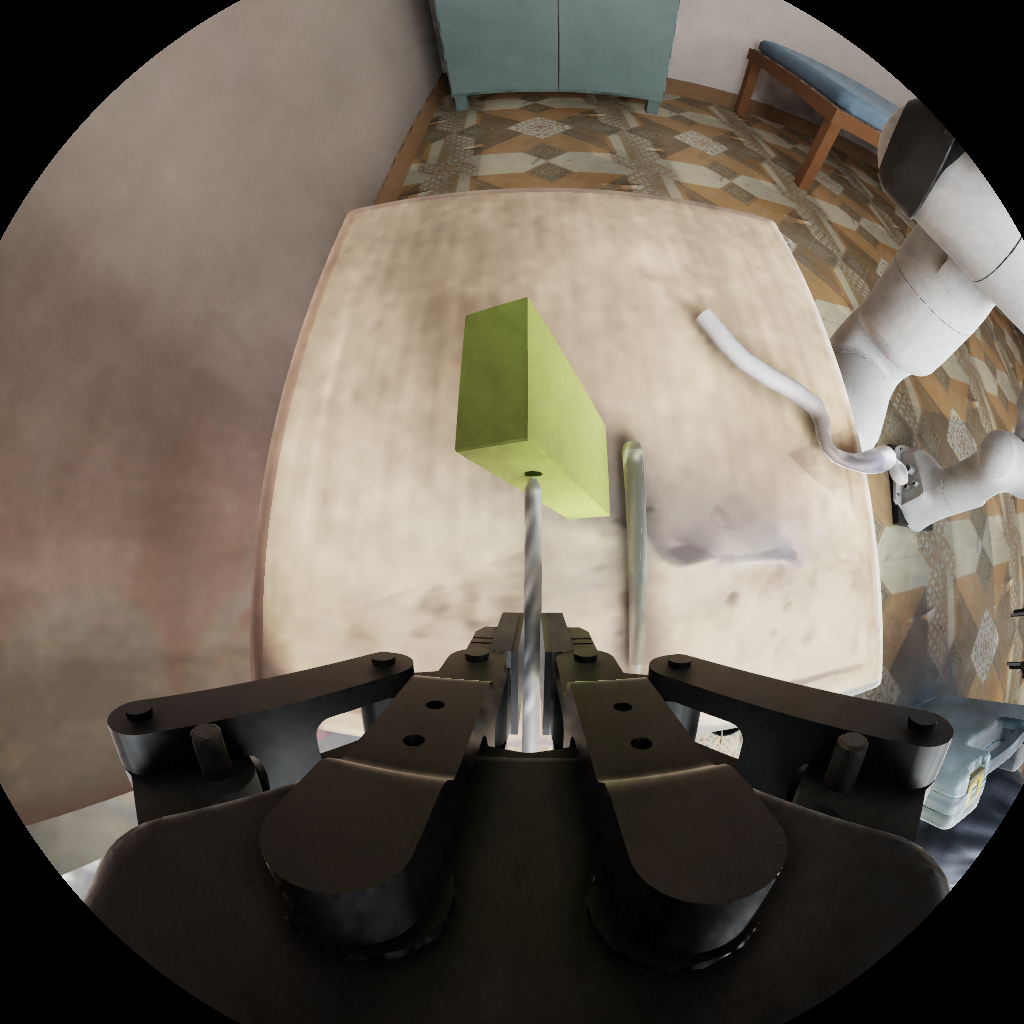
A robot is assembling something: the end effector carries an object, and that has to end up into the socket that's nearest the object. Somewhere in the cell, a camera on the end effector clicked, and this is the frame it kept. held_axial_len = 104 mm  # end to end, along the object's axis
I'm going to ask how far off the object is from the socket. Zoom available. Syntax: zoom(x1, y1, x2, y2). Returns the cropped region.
zoom(460, 460, 580, 580)
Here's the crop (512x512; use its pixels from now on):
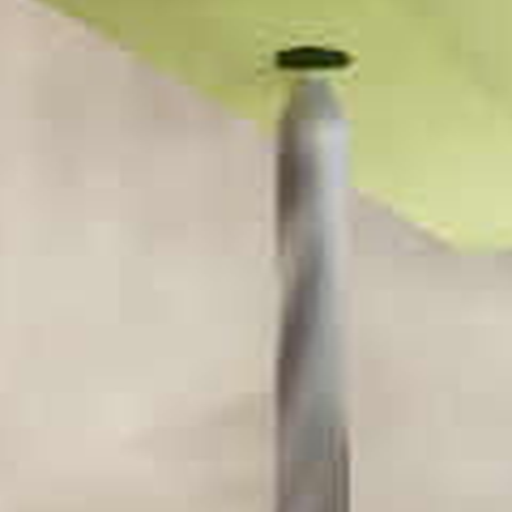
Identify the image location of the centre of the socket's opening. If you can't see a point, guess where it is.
(310, 59)
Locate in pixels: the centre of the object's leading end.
(311, 78)
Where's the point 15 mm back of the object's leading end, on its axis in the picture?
(311, 295)
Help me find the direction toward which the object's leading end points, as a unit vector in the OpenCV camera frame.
[0.00, -1.00, -0.02]
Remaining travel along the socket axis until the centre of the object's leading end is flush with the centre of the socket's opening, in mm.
1.3 mm
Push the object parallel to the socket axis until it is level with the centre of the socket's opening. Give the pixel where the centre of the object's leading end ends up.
(311, 60)
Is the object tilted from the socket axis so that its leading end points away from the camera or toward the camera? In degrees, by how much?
13 degrees toward
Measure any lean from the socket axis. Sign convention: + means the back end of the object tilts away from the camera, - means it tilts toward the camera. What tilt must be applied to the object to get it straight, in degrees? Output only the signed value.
-13
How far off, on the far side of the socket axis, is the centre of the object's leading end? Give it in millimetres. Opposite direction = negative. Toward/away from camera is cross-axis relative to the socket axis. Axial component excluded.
0.2
